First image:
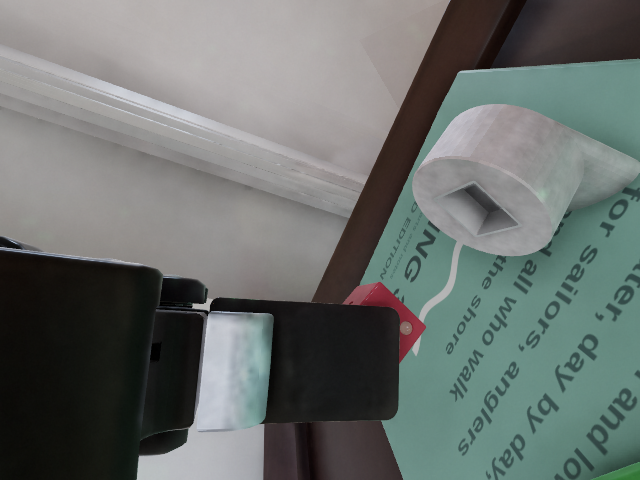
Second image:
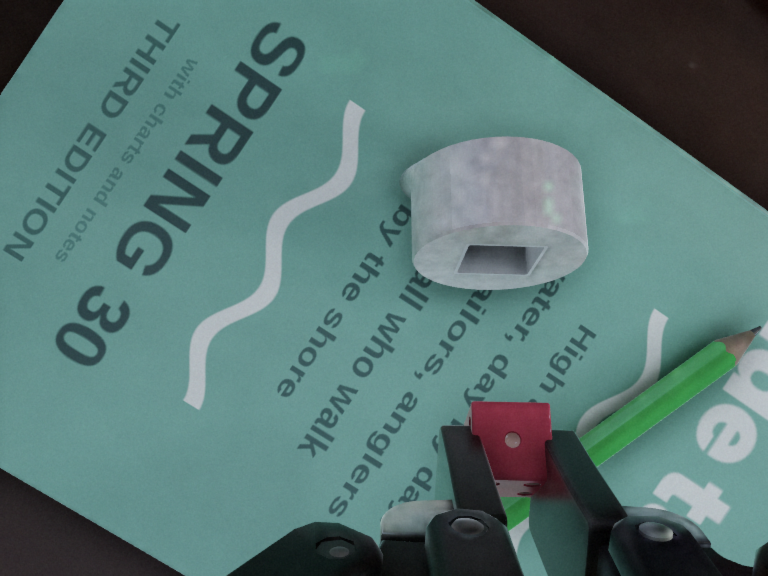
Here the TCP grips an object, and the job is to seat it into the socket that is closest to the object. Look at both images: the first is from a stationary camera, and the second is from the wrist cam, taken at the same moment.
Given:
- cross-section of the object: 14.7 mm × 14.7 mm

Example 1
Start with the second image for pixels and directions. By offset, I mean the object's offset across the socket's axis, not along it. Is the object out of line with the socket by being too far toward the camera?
Yes
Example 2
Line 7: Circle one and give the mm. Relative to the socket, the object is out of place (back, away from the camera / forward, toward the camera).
Forward, toward the camera, 5.4 mm
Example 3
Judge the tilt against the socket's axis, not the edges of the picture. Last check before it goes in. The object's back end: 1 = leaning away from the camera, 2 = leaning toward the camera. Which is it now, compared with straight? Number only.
2
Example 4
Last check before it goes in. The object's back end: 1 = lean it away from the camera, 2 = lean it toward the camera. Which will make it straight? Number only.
1
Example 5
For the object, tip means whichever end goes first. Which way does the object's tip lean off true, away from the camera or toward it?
Away
